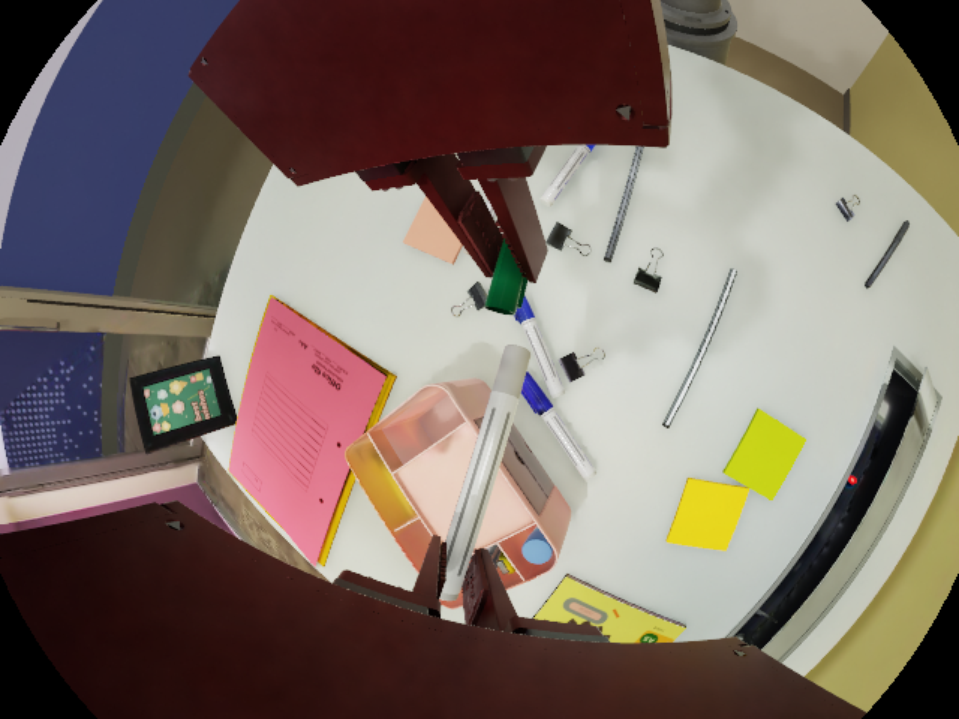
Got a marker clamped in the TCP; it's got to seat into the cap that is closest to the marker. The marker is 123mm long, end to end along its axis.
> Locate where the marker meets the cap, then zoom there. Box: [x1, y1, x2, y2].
[430, 270, 600, 440]
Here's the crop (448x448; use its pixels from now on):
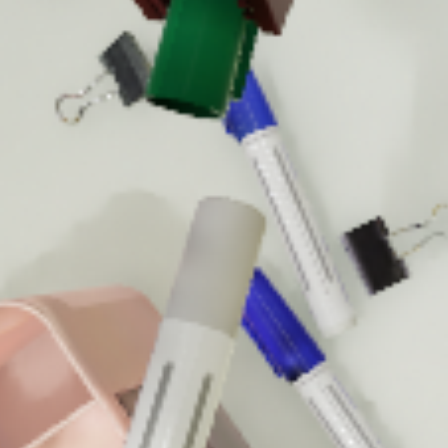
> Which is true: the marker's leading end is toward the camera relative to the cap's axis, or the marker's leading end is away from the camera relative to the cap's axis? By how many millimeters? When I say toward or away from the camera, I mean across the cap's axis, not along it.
Can't tell exactly from this view: somewhere between 16.0 mm toward and 3.0 mm away. A closer look or another angle would help.
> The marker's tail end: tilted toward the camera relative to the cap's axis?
Yes
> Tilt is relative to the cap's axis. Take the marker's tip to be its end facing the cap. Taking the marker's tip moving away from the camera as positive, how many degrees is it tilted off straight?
15°
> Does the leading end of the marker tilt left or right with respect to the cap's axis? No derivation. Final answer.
Right
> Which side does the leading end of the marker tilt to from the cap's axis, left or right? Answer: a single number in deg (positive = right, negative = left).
+2
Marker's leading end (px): [233, 210]
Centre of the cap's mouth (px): [184, 108]
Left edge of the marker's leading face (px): [198, 200]
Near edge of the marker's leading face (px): [237, 198]
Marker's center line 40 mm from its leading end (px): [172, 418]
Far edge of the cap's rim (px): [184, 114]
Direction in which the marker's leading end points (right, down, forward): [0.29, -0.92, 0.28]
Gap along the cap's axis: 17.3 mm
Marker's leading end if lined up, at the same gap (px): [163, 195]
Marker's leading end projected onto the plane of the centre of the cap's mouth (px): [254, 120]
